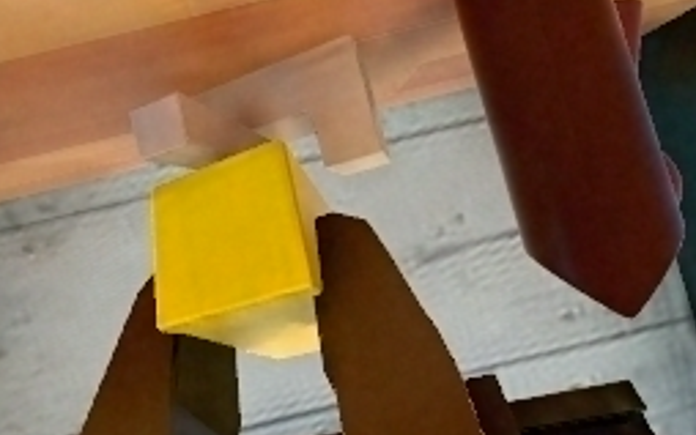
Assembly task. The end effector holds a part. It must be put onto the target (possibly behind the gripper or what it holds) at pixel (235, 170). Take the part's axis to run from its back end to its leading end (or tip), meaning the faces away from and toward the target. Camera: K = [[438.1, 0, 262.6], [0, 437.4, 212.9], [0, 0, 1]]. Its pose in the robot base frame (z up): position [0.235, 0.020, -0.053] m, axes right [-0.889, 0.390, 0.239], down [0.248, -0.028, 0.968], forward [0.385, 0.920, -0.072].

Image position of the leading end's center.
[269, 216]

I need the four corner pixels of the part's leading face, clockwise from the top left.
[147, 186], [281, 134], [351, 237], [261, 264]

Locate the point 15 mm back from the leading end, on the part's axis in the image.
[279, 273]

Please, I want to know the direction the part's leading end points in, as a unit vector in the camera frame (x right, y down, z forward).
[-0.15, -0.88, 0.45]

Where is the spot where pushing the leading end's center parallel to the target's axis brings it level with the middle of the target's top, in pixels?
[256, 165]

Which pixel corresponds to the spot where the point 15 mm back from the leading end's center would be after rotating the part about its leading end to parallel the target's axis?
[283, 275]

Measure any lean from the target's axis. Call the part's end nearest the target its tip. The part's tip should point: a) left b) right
a

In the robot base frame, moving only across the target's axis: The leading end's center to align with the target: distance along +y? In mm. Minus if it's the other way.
-2

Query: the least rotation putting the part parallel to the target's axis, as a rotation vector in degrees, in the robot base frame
[-22, 5, 0]

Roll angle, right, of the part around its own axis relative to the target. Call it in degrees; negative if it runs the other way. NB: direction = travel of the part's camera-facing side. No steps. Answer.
0.1

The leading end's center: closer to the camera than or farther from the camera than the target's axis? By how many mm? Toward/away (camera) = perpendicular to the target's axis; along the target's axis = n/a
Hard to tell from this view: probably between 3 mm closer and 13 mm farther. A closer look or another angle would help.

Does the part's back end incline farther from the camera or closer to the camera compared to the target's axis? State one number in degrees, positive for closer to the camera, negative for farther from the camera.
22.8

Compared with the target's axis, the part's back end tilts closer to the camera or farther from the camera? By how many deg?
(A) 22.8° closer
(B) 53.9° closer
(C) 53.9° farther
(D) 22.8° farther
A

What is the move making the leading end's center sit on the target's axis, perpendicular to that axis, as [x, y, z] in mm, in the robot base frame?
[5.0, -2.0, 0.0]
